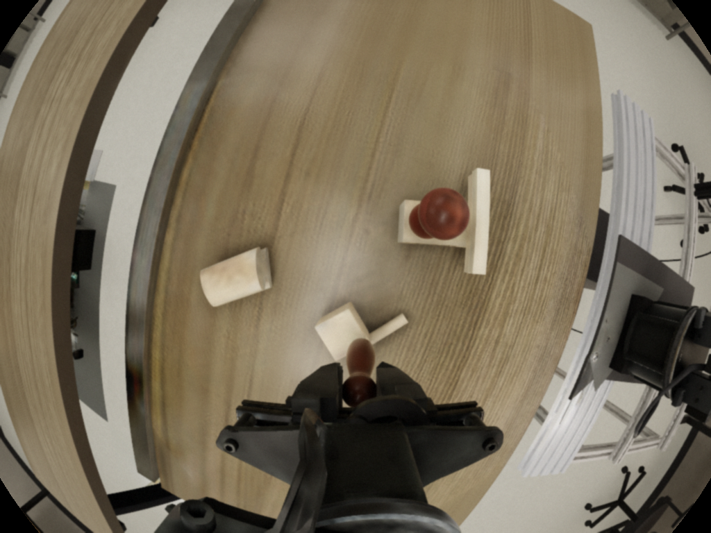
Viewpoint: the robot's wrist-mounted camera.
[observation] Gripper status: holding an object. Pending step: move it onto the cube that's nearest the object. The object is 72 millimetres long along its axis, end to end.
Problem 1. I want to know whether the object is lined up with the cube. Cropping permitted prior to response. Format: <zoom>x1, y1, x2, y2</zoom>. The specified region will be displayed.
<zoom>310, 280, 450, 420</zoom>
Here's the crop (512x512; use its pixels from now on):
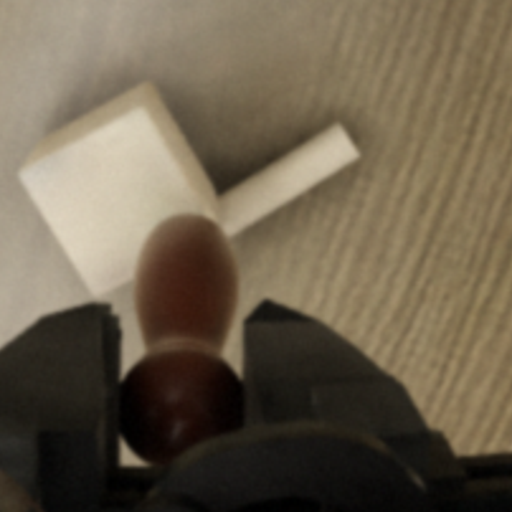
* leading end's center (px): (187, 254)
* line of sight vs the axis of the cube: 18.5 degrees
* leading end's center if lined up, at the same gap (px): (116, 211)
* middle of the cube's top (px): (117, 206)
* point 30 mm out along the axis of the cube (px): (104, 261)
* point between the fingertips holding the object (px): (180, 375)
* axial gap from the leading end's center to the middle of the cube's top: 3.3 mm
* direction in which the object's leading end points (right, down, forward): [0.03, -0.06, 1.00]
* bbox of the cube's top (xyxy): [15, 105, 220, 300]
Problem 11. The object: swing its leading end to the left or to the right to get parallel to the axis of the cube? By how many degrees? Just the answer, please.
0.3 degrees left
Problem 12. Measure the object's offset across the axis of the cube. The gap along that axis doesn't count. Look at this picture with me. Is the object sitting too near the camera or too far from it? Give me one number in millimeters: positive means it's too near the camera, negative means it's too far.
-6.9 mm
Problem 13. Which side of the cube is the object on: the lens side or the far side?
the far side
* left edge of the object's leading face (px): (142, 248)
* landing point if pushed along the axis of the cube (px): (187, 248)
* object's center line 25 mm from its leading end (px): (185, 303)
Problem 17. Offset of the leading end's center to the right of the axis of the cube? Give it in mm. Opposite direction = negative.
14.5
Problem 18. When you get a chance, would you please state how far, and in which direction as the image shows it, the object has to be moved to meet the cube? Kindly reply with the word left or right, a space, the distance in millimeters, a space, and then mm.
left 14.5 mm
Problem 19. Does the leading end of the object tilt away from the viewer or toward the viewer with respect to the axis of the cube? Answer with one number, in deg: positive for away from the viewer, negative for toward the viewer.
0.5
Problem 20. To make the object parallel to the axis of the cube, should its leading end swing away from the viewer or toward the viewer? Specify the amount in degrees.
0.5 degrees toward
